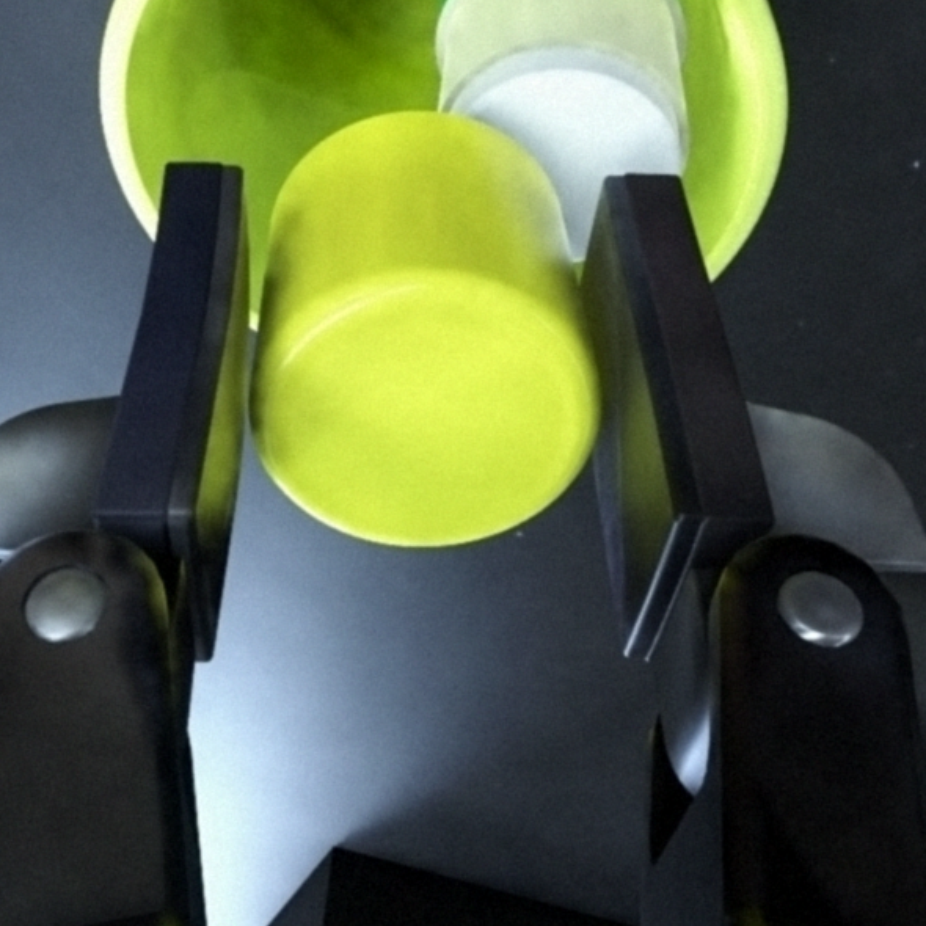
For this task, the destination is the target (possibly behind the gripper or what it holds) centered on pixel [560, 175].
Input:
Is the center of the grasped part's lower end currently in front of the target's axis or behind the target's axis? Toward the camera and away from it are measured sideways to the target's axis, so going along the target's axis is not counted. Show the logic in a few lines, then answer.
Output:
Leading end at (416, 241), target at (560, 175)
Gap along the axis ≈ 4.9 mm
Pushed straight on, it lands at (420, 212)
Its miss has a component of 44.3 px away from the viewer
Scale that way ≈ 7.53 px/mm
Offset = 44.3 / 7.53 = 5.9 mm
So: behind

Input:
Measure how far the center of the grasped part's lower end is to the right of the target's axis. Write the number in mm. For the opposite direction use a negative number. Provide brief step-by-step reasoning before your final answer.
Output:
Leading end at (416, 241), target at (560, 175)
Gap along the axis ≈ 4.9 mm
Pushed straight on, it lands at (420, 212)
Its miss has a component of 138.3 px to the left
Scale that way ≈ 9.47 px/mm
Offset = 138.3 / 9.47 = 14.6 mm
So: -14.6

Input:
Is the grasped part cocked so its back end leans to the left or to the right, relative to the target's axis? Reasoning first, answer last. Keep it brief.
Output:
Leading end at (416, 241)
20 mm back along its center line: (422, 359)
If it were straight, that would be at (399, 379)
The difference has a component of 22.9 px to the right
At about 10.89 px/mm, that's 22.9 / 10.89 = 2.1 mm
Its back end leans asin(2.1 / 20) = 6° that way, so its leading end points to the left
So: right

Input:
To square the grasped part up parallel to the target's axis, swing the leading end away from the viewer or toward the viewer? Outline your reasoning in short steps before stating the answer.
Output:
If it were straight, the grasped part would be seen about 40° from end-on
It's seen about 32° from end-on
Its back end leans 40 - 32 = 8° toward the viewer, so its leading end points away from the viewer
So: toward
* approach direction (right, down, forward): [0.10, -0.64, 0.76]
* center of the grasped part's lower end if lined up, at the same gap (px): (561, 204)
